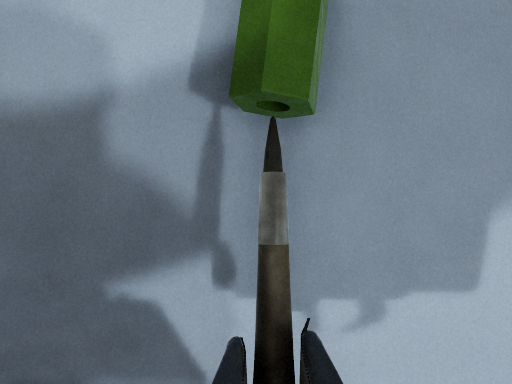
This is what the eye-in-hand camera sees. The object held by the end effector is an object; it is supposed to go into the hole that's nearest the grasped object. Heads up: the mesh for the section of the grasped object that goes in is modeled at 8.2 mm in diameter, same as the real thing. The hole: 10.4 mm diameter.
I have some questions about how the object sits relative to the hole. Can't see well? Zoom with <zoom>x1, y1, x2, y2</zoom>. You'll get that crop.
<zoom>210, 70, 360, 220</zoom>
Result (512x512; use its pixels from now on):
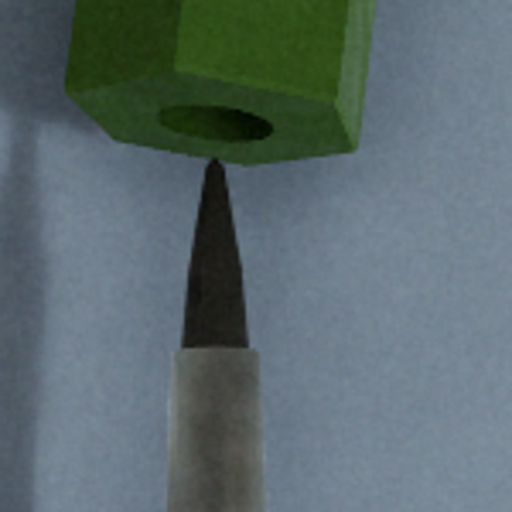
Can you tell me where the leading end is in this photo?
(214, 155)
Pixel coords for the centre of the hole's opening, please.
(214, 124)
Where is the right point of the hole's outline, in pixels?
(274, 131)
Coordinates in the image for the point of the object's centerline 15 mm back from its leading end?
(215, 331)
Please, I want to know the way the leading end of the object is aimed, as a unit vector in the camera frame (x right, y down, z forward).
[0.00, -1.00, 0.08]
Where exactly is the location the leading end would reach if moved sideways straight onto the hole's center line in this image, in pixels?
(209, 167)
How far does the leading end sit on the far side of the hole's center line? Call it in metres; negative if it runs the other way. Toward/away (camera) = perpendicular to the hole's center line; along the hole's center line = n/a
-0.0043
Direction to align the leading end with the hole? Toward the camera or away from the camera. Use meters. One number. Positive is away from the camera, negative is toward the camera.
0.0043
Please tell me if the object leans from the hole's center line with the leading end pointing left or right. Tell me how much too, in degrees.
7° left
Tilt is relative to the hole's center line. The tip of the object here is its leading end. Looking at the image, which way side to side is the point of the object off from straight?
Left
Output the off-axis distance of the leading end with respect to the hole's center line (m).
0.0043
